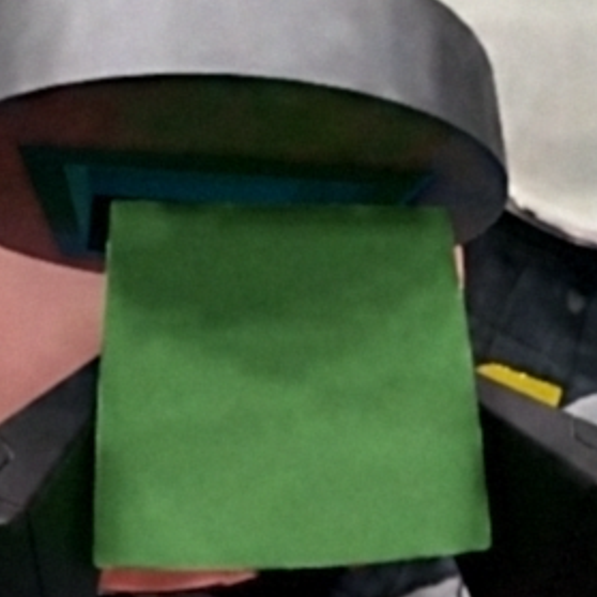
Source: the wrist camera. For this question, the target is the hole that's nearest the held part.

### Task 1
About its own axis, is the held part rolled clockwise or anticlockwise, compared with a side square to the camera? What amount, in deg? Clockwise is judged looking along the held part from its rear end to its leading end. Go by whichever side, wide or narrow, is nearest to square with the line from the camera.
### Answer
8° clockwise
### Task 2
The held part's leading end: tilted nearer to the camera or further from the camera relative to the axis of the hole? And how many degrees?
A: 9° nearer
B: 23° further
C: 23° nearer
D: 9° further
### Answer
D
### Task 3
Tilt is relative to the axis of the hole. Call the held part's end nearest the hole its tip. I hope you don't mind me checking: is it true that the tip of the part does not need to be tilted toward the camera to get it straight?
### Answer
No
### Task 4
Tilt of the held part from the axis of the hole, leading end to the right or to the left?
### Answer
left
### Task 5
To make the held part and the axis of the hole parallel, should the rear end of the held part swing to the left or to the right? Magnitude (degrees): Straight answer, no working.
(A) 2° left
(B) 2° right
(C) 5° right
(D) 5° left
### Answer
A
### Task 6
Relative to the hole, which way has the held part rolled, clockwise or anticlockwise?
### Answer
anticlockwise
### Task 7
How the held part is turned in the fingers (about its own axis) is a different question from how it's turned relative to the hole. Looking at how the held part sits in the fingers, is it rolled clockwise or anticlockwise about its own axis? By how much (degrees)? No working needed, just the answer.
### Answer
0°
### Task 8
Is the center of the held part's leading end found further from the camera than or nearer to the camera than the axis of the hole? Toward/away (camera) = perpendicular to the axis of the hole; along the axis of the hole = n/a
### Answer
nearer
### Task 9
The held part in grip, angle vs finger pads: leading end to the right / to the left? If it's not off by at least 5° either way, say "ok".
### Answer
ok
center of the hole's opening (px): [211, 223]
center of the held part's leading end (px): [265, 270]
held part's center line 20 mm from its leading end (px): [269, 381]
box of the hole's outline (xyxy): [62, 163, 387, 263]
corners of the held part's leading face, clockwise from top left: [110, 197], [449, 205], [367, 316], [132, 315]
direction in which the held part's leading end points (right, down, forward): [-0.02, -0.88, 0.48]
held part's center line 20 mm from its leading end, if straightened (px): [264, 384]
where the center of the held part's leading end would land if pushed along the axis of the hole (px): [266, 215]
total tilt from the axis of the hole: 10°
